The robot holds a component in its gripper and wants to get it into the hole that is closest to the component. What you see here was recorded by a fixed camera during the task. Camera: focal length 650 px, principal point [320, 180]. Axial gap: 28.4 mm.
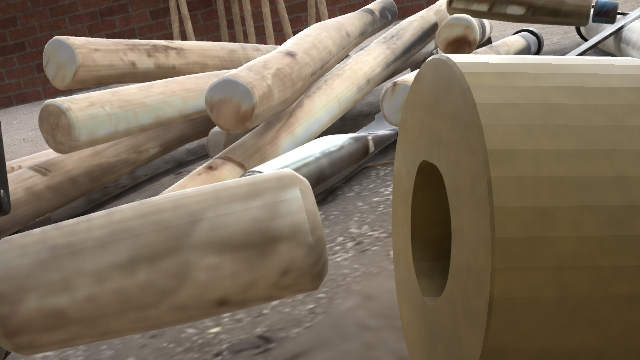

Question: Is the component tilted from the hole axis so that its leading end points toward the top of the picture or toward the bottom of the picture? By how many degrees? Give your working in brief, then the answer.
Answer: Leading end at [317, 223]
50 mm back along its center line: [151, 265]
If it were straight, that would be at [148, 225]
The difference has a component of 40.5 px toward the bottom of the picture
At about 3.46 px/mm, that's 40.5 / 3.46 = 11.7 mm
Its rear end leans asin(11.7 / 50) = 14° that way, so its leading end points toward the top of the picture
Answer: Up, 14°
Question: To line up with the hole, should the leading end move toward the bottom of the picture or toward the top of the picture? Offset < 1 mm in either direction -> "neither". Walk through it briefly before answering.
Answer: Leading end at [317, 223], hole at [428, 230]
Gap along the axis ≈ 28.4 mm
Pushed straight in, it lands at [410, 222]
Its miss has a component of 8.3 px toward the top of the picture
Scale that way ≈ 3.46 px/mm
Offset = 8.3 / 3.46 = 2.4 mm
Answer: Down
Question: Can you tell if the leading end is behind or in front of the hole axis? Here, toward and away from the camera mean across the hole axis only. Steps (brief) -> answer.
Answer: Leading end at [317, 223], hole at [428, 230]
Gap along the axis ≈ 28.4 mm
Pushed straight in, it lands at [410, 222]
Its miss has a component of 18.1 px away from the viewer
Scale that way ≈ 0.88 px/mm
Offset = 18.1 / 0.88 = 20.6 mm
Answer: Behind
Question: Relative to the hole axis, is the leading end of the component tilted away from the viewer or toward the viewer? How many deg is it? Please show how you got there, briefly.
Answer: If it were straight, the component would be seen about 84° from end-on
It's seen about 81° from end-on
Its rear end leans 84 - 81 = 3° toward the viewer, so its leading end points away from the viewer
Answer: Away, 3°
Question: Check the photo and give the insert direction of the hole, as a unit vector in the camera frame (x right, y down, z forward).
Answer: [0.99, 0.00, 0.11]
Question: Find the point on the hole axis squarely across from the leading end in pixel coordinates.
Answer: [325, 231]
